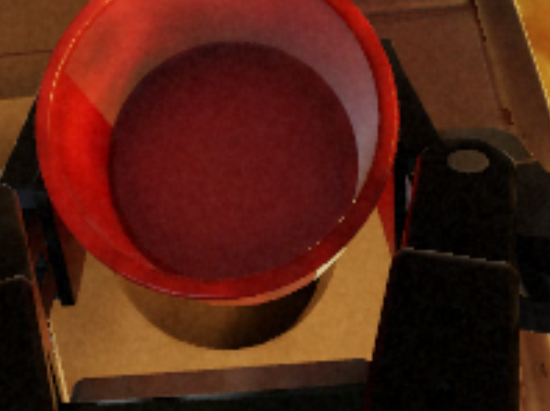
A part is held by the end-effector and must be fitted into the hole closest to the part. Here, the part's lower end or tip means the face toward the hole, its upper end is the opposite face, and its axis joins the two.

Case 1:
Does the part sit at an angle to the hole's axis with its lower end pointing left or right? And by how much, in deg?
10 degrees right

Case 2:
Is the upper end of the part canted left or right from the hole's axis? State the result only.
Left

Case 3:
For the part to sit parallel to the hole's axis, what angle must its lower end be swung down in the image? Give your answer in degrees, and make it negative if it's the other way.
4

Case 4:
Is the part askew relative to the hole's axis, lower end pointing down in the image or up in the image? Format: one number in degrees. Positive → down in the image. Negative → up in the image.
-4

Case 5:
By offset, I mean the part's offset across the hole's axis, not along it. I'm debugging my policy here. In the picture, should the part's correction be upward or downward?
Downward

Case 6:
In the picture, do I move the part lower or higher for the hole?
Move it lower in the picture.

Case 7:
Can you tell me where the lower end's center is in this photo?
(231, 162)

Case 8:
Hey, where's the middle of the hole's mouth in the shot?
(223, 223)

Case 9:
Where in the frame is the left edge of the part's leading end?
(98, 165)

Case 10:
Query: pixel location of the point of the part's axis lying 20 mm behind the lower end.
(221, 134)

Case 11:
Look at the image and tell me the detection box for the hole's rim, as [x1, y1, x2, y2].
[106, 113, 339, 349]

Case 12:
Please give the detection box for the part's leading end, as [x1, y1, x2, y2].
[99, 36, 369, 305]

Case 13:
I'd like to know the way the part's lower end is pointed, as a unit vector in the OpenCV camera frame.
[0.12, 0.39, 0.91]

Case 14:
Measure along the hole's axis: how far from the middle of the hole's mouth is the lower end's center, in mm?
Can't tell exactly from nearly end-on: roughly 22 to 40 mm. A side view would settle it.

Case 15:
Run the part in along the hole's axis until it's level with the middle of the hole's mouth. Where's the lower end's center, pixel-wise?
(217, 208)

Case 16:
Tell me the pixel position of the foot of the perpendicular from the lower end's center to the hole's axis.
(238, 180)
